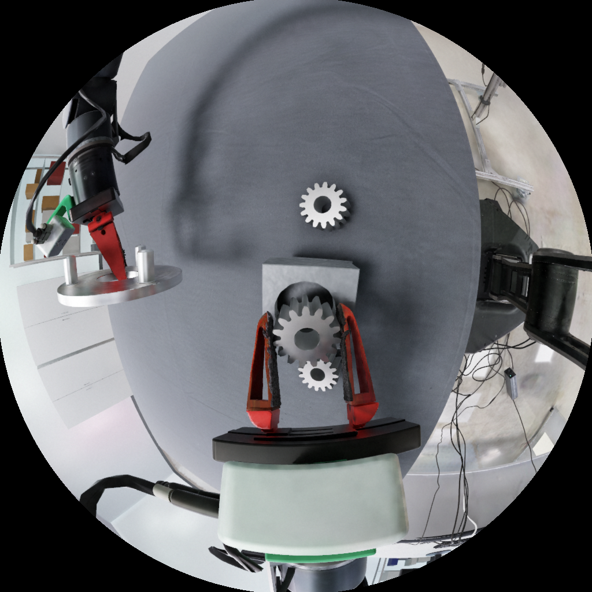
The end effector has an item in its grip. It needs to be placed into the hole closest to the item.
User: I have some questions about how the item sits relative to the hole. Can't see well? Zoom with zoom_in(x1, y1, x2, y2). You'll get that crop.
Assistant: zoom_in(230, 230, 370, 370)
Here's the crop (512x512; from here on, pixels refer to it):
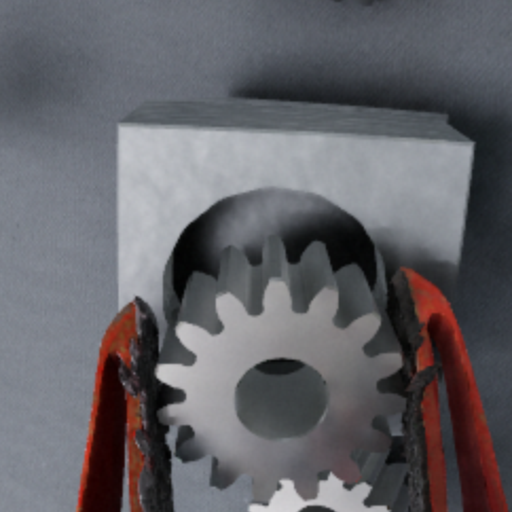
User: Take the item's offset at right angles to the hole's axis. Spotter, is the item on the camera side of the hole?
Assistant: No
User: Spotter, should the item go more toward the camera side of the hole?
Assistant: Yes
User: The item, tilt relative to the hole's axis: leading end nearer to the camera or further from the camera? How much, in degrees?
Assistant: 1 deg further
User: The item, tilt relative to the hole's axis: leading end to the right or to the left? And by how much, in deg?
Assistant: 1 deg left
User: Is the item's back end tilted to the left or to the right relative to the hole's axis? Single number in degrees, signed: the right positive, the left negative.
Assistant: 1
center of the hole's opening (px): (274, 297)
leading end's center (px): (278, 339)
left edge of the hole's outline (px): (161, 299)
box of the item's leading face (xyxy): [170, 234, 386, 432]
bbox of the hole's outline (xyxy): [162, 186, 387, 395]
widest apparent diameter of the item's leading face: 216 px
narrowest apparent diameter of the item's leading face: 198 px
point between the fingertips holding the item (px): (274, 297)
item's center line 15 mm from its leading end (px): (280, 374)
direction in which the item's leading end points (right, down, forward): [0.02, -0.28, 0.96]
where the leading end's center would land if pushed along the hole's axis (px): (278, 335)
